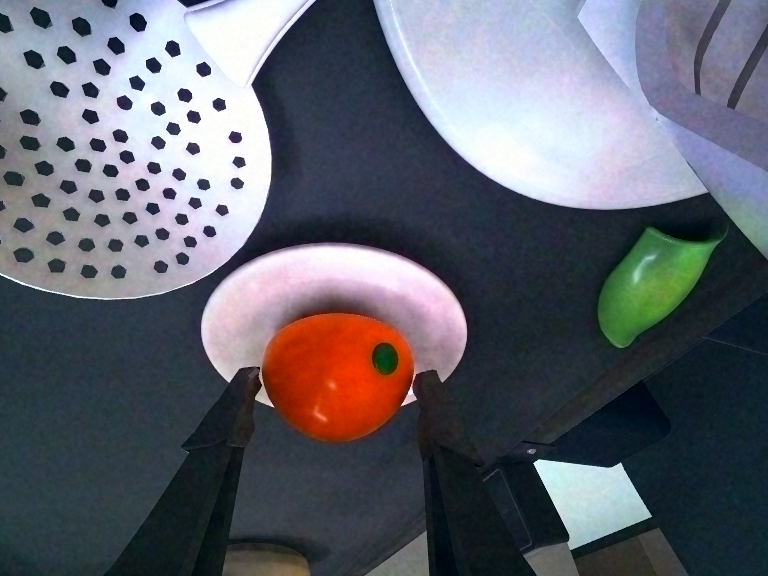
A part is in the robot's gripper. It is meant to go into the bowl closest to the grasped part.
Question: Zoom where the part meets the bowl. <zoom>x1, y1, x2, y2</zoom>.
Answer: <zoom>80, 116, 540, 576</zoom>
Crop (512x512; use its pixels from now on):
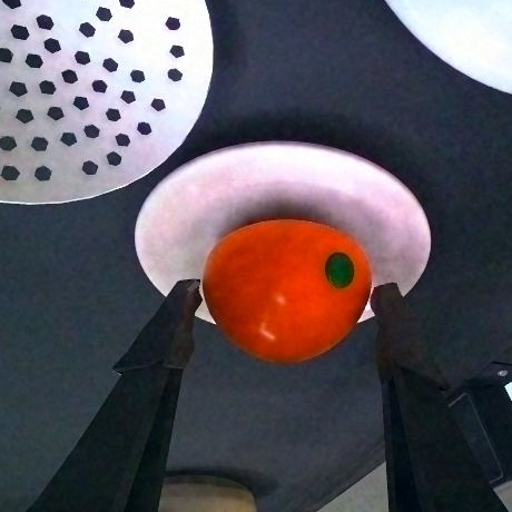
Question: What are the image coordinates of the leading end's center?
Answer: (289, 277)
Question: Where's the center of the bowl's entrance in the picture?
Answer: (287, 264)
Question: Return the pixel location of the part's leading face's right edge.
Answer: (370, 279)
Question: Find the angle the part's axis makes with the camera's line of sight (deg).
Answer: 52°
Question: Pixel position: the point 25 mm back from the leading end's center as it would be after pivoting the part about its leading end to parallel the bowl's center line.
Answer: (286, 345)
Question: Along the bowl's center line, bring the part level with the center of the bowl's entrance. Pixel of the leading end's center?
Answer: (289, 271)
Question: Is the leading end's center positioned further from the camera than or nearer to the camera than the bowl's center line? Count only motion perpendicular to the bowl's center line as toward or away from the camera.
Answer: Further
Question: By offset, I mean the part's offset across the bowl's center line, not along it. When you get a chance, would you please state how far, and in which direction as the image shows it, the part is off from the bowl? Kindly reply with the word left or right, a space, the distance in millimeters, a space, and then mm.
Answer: right 0.7 mm
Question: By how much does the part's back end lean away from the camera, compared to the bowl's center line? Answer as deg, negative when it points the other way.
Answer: -1
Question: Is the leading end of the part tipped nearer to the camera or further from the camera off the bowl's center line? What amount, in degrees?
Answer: Further, 1°
